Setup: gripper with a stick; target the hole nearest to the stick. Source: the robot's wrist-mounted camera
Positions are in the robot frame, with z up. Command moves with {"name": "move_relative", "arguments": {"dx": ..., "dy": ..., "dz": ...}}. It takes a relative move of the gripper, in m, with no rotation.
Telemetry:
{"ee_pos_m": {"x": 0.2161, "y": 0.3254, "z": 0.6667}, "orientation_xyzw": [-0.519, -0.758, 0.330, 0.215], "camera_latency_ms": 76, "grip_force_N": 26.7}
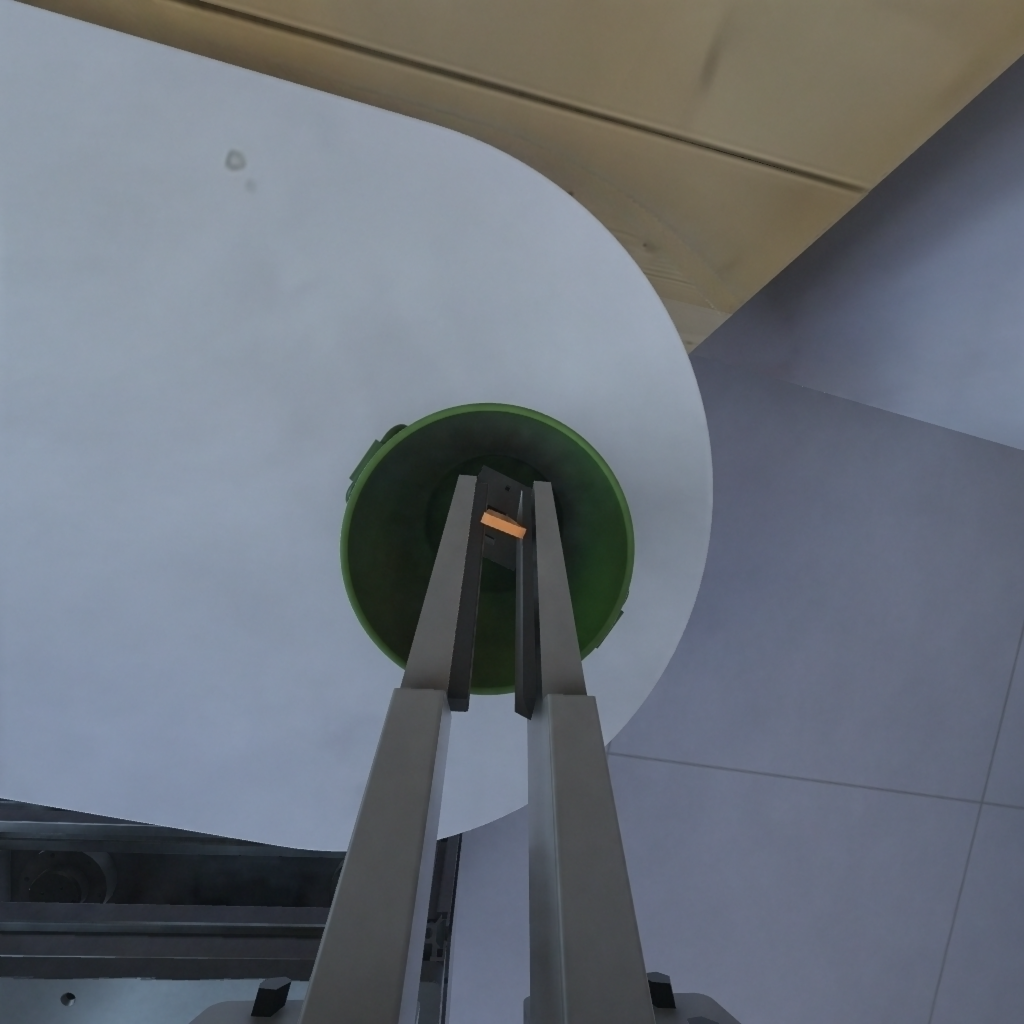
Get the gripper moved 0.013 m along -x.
{"name": "move_relative", "arguments": {"dx": -0.0130, "dy": 0.0000, "dz": 0.0000}}
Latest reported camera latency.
76 ms
